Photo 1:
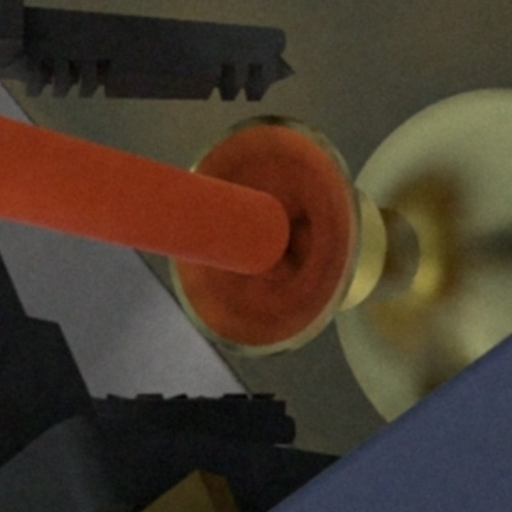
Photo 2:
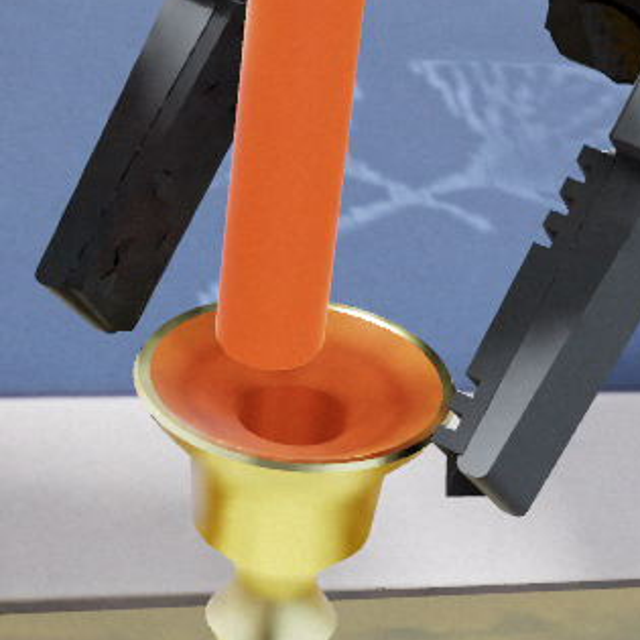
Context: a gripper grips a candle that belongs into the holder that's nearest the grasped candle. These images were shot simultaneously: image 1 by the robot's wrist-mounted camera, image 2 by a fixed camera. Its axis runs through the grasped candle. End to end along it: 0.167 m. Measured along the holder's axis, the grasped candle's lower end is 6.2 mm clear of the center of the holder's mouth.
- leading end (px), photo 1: [258, 233]
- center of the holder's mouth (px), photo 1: [257, 233]
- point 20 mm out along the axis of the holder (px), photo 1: [169, 218]
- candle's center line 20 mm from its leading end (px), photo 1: [172, 211]
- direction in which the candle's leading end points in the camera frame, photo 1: [0.61, 0.27, 0.74]
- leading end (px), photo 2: [268, 342]
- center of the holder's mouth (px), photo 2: [297, 376]
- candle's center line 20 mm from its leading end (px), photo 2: [286, 184]
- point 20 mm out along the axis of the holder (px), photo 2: [314, 218]
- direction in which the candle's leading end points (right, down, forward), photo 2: [-0.18, 0.79, 0.58]
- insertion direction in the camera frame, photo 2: [-0.17, 0.83, 0.53]
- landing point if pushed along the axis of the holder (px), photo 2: [264, 390]
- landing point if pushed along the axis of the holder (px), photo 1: [284, 238]

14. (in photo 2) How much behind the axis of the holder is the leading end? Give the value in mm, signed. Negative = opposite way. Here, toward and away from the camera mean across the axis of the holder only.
-3.5

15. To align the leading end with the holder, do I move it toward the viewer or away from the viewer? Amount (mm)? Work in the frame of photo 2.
3.5 mm away

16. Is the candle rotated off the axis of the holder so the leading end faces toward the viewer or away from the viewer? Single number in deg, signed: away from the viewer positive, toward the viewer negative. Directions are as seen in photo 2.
3

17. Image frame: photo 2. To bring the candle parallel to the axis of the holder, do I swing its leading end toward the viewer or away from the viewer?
toward

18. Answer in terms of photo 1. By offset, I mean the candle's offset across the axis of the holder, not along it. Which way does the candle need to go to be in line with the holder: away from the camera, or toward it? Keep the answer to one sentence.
It needs to go away from the camera.

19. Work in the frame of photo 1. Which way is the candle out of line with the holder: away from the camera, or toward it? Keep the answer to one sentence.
It is out of line toward the camera.
